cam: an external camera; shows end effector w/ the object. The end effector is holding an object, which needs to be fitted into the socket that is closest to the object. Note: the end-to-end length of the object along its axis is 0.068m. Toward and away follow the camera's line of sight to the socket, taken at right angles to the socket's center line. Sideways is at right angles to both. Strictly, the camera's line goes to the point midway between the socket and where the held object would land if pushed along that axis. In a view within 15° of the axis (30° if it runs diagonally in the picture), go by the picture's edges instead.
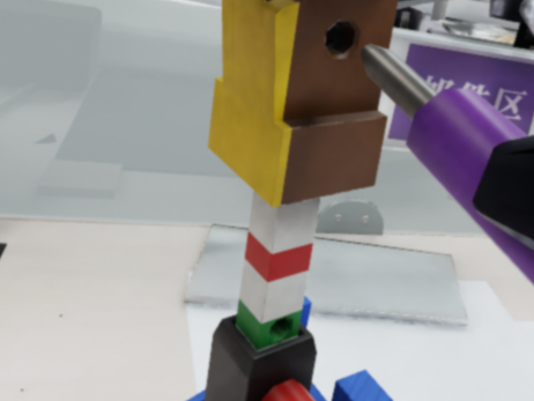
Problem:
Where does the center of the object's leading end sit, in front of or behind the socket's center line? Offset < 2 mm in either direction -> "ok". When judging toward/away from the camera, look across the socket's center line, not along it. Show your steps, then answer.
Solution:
Leading end at (367, 51), socket at (342, 39)
Gap along the axis ≈ 10.1 mm
Pushed straight in, it lands at (340, 37)
Its miss has a component of 2.4 px toward the viewer
Scale that way ≈ 3.61 px/mm
Offset = 2.4 / 3.61 = 0.7 mm
=> ok

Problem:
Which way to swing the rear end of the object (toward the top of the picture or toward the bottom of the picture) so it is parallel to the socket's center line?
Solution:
Up

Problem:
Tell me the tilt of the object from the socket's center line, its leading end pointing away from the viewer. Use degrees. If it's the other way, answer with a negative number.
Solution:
4

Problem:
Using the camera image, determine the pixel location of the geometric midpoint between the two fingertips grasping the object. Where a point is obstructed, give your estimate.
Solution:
(506, 216)

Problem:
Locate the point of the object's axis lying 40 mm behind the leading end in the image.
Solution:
(477, 156)

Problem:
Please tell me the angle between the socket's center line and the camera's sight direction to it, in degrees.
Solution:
39°

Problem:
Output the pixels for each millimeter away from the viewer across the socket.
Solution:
3.6

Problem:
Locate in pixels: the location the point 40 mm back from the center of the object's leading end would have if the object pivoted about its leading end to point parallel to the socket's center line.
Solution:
(508, 126)

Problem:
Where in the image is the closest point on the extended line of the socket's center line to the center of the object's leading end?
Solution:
(369, 53)
